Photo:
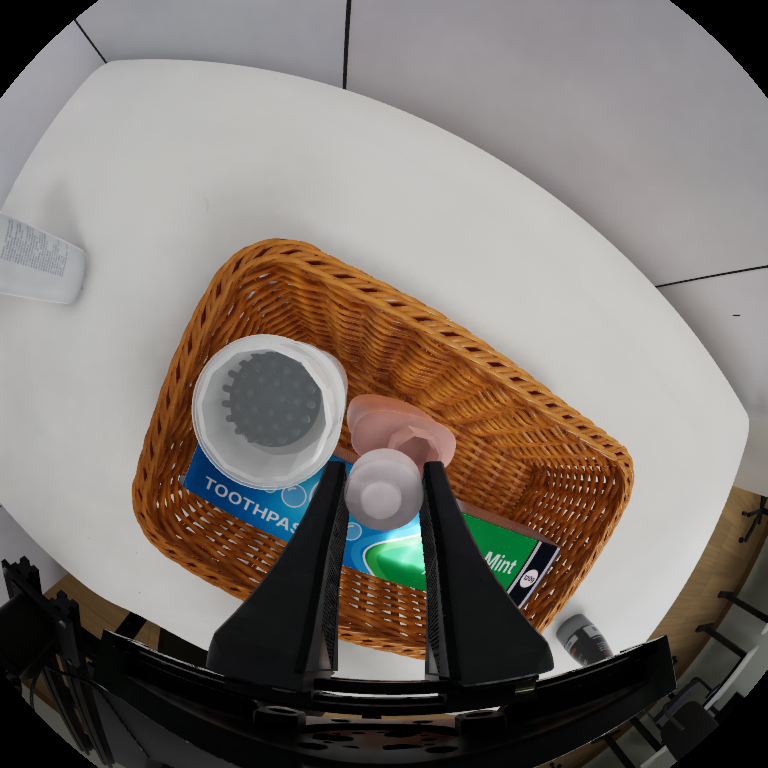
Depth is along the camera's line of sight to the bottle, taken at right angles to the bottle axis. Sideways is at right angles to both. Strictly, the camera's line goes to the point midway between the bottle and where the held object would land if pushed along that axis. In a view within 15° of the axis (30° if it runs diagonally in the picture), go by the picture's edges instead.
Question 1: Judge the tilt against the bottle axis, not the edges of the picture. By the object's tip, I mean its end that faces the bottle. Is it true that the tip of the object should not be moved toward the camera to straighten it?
No
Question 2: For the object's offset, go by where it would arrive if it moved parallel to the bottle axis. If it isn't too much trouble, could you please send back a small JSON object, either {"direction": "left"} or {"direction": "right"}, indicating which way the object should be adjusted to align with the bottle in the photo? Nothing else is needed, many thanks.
{"direction": "right"}
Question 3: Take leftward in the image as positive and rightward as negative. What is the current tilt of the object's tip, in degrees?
-7°
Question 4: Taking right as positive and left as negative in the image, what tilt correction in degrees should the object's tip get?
-7°
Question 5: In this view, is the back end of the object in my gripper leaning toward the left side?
Yes
